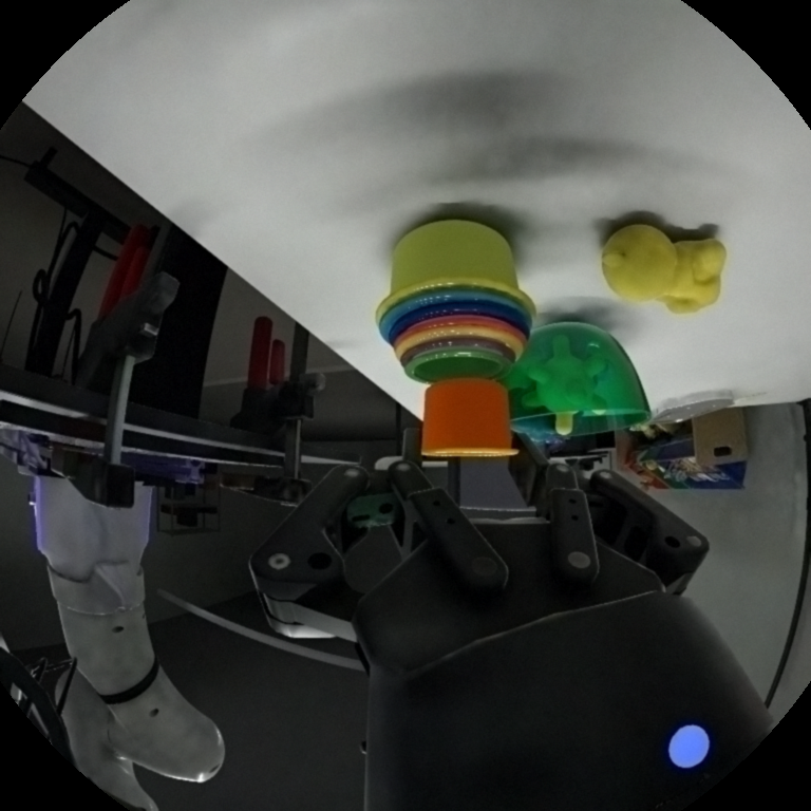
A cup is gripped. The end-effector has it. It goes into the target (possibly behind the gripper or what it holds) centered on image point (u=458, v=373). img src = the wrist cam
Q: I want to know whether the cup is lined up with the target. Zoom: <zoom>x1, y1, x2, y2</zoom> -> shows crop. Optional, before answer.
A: <zoom>350, 310, 540, 500</zoom>
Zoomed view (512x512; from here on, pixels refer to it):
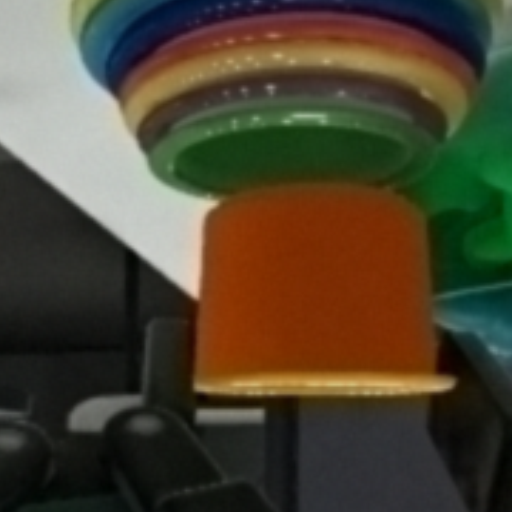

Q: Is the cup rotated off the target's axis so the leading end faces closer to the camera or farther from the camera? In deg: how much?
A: closer, 2°

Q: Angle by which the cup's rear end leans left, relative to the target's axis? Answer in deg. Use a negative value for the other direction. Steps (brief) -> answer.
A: Leading end at (314, 208)
30 mm back along its center line: (315, 369)
If it were straight, that would be at (318, 368)
The difference has a component of 3.1 px left
At about 5.45 px/mm, that's 3.1 / 5.45 = 0.6 mm
Its rear end leans asin(0.6 / 30) = 1° that way, so its leading end points right
So: 1

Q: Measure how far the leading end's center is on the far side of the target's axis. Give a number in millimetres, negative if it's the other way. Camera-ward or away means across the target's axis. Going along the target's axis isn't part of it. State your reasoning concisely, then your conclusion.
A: Leading end at (314, 208), target at (293, 169)
Gap along the axis ≈ 7.1 mm
Pushed straight in, it lands at (313, 172)
Its miss has a component of 3.2 px farther from the camera
Scale that way ≈ 1.61 px/mm
Offset = 3.2 / 1.61 = 2.0 mm
So: 2.0

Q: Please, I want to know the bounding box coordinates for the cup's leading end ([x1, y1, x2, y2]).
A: [209, 180, 419, 230]

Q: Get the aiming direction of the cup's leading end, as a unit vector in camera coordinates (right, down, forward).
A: [0.02, -0.98, 0.18]

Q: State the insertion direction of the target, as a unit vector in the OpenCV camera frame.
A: [0.01, -0.98, 0.21]
